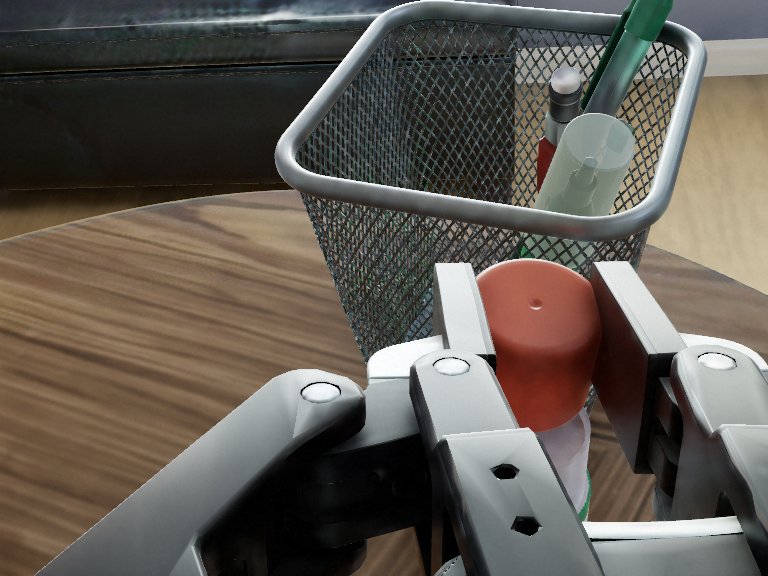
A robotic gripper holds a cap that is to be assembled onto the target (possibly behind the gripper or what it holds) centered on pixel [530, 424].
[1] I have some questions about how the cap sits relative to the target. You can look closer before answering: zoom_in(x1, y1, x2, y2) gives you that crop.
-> zoom_in(360, 220, 660, 520)
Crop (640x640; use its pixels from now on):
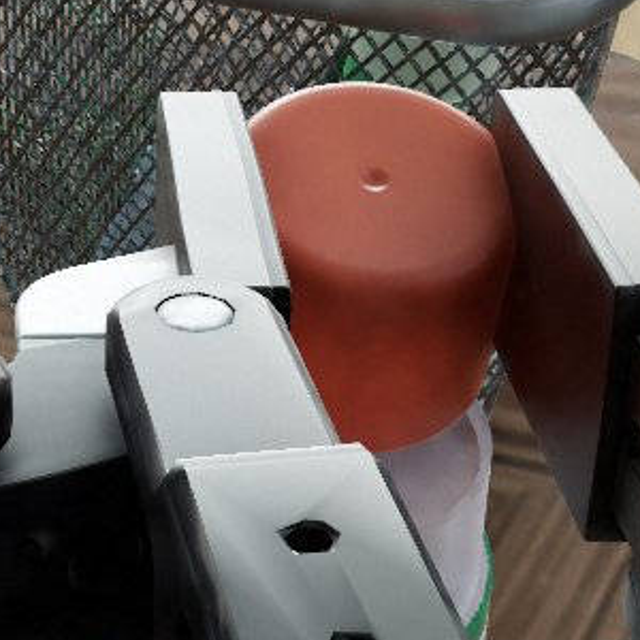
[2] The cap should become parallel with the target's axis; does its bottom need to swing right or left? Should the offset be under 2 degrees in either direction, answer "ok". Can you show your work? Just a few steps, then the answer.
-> Bottom at (344, 339)
20 mm back along its center line: (372, 191)
If it were straight, that would be at (349, 187)
The difference has a component of 23.1 px right
At about 11.88 px/mm, that's 23.1 / 11.88 = 1.9 mm
Its top leans asin(1.9 / 20) = 5° that way, so its bottom points left
=> Right
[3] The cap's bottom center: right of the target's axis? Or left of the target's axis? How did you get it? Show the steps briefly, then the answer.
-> Bottom at (344, 339), target at (362, 437)
Gap along the axis ≈ 5.2 mm
Pushed straight on, it lands at (342, 374)
Its miss has a component of 22.1 px left
Scale that way ≈ 10.9 px/mm
Offset = 22.1 / 10.9 = 2.0 mm
=> Left
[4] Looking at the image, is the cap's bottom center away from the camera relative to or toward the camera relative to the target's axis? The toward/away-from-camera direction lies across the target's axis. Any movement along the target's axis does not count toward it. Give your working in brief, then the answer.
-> Bottom at (344, 339), target at (362, 437)
Gap along the axis ≈ 5.2 mm
Pushed straight on, it lands at (342, 374)
Its miss has a component of 60.8 px away from the camera
Scale that way ≈ 8.5 px/mm
Offset = 60.8 / 8.5 = 7.2 mm
=> Away
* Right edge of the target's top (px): (493, 445)
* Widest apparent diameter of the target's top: 258 px
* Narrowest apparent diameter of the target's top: 203 px
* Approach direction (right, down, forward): [0.08, 0.72, 0.69]
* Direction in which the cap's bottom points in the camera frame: [-0.01, 0.70, 0.71]
